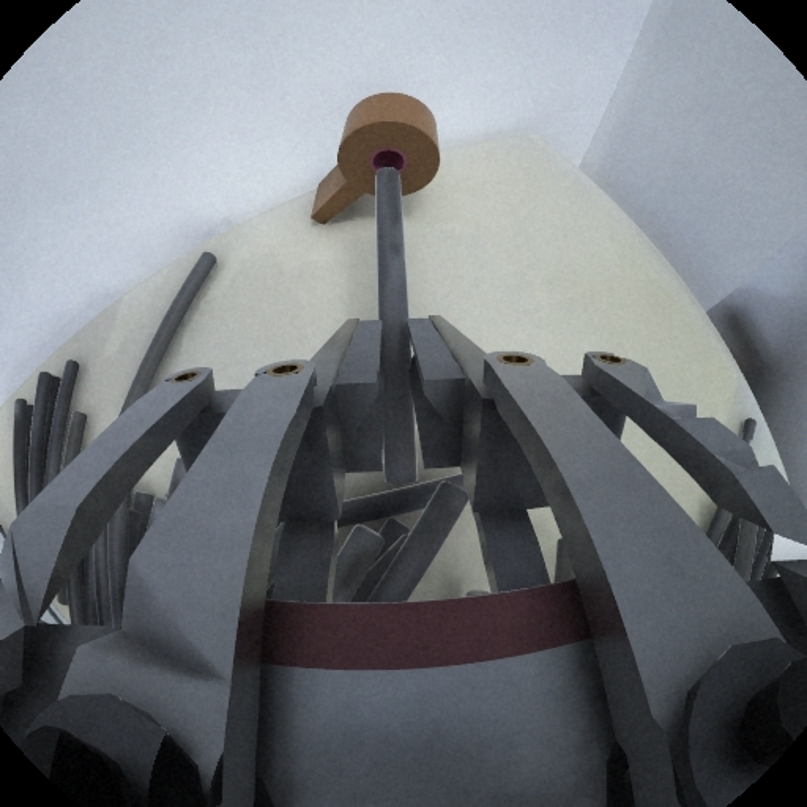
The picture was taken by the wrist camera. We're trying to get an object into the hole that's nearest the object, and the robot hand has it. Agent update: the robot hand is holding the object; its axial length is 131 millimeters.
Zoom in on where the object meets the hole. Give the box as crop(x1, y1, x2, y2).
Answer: crop(300, 90, 460, 250)
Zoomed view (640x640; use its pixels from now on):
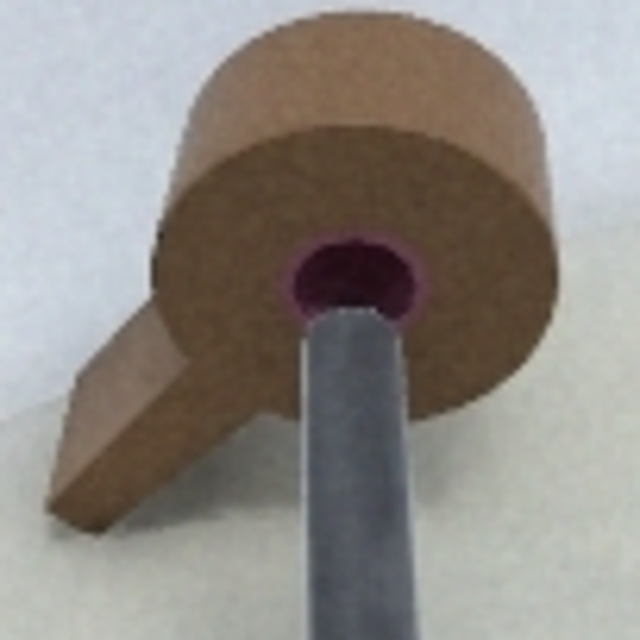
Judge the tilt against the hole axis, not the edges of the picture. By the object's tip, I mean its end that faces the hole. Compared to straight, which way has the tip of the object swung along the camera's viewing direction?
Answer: Toward the camera
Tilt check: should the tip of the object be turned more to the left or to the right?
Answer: right
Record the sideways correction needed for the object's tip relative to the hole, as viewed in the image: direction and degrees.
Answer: Right, 4°
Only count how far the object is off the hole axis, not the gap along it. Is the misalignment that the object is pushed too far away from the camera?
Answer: No
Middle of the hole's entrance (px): x=354, y=287
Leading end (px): x=350, y=334
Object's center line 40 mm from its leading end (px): x=362, y=607
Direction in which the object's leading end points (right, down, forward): [-0.05, -0.99, 0.15]
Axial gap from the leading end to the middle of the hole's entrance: 19.8 mm
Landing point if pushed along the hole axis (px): x=357, y=242
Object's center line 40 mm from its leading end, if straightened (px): x=335, y=579
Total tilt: 8 deg
